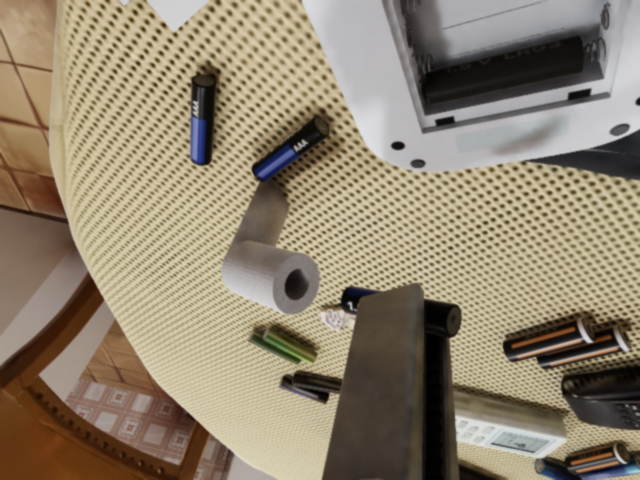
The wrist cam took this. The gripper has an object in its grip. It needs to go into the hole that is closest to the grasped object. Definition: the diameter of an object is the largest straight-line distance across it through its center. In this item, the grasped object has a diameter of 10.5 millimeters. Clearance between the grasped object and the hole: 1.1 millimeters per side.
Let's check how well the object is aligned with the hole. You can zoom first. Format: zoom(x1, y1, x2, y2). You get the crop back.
zoom(230, 210, 370, 350)
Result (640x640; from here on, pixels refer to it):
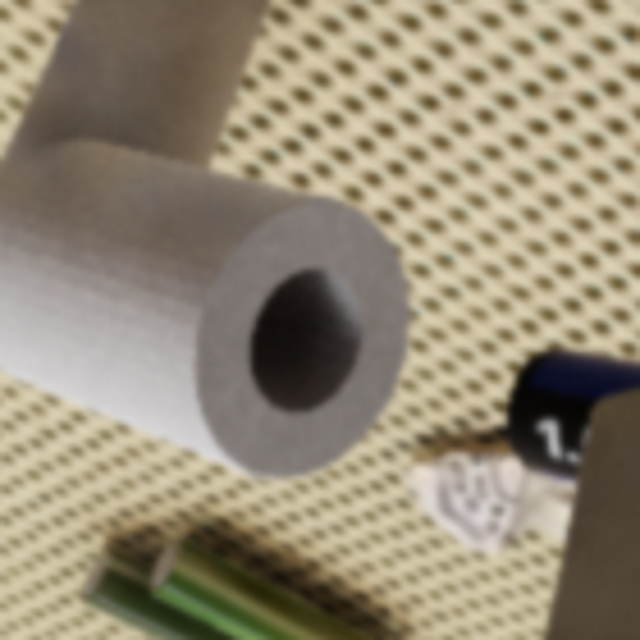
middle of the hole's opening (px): [307, 340]
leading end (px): [544, 409]
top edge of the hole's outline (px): [330, 270]
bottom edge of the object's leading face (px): [529, 472]
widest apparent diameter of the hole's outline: 148 px
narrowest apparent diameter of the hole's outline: 108 px
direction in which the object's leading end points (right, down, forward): [-0.70, -0.06, 0.71]
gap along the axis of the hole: 20.4 mm
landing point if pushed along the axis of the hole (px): [378, 355]
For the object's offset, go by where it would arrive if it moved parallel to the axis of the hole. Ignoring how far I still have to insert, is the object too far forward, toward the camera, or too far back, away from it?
It's too far back.
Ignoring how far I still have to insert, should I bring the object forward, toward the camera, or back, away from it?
I should bring it forward.
